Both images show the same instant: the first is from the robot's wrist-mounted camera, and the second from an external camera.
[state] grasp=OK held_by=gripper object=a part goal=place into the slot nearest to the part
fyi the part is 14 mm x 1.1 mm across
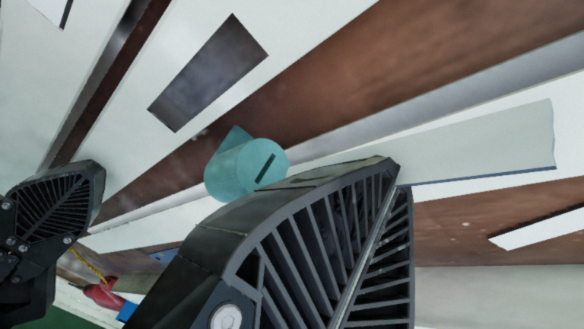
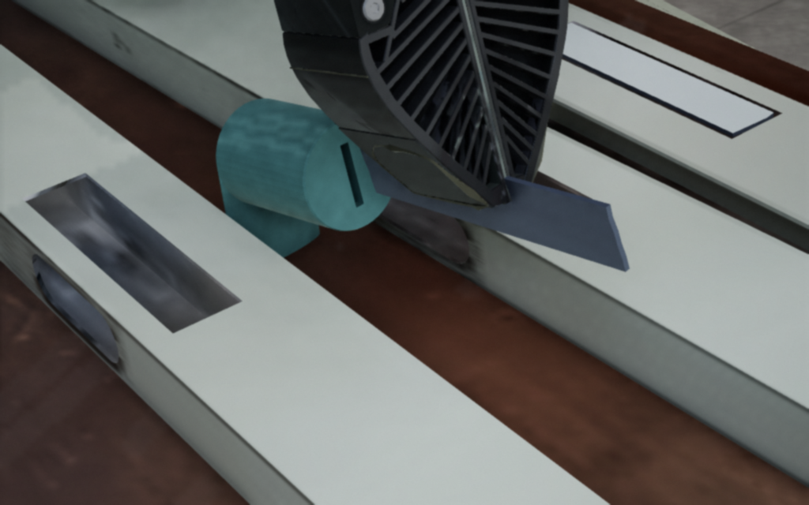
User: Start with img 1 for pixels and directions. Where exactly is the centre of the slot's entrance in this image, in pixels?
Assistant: (265, 168)

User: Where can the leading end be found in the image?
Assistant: (283, 183)

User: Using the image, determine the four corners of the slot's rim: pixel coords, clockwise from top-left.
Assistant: (272, 152), (276, 156), (258, 184), (254, 181)

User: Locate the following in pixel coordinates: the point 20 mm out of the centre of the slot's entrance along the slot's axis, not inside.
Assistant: (294, 160)

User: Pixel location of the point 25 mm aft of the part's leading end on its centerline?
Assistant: (332, 174)

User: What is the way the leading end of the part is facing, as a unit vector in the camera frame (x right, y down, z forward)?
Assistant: [-0.61, 0.17, 0.78]

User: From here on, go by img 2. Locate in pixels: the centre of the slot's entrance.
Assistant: (352, 175)

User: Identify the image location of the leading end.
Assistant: (367, 163)

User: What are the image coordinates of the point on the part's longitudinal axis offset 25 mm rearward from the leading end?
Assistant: (441, 185)

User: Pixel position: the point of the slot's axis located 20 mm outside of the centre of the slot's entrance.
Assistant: (407, 189)

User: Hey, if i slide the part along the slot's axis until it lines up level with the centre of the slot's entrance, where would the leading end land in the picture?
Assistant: (330, 154)

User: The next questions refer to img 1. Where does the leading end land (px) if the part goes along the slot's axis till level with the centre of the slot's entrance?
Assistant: (264, 187)

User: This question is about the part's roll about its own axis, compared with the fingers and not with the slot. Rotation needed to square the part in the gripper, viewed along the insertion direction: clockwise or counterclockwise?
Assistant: Clockwise

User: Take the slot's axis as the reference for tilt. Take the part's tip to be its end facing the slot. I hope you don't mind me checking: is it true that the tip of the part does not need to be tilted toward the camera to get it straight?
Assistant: Yes

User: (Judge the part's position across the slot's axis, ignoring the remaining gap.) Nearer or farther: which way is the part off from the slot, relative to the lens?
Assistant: Nearer

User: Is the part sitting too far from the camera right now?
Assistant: No

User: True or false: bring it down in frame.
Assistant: False

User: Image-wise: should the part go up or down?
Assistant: Up

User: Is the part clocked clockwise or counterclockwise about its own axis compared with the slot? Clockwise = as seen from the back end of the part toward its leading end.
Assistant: counterclockwise

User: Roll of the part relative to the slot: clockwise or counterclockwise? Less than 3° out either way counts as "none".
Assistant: counterclockwise

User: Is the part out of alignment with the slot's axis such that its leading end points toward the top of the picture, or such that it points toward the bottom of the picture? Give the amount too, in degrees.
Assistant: 1° down
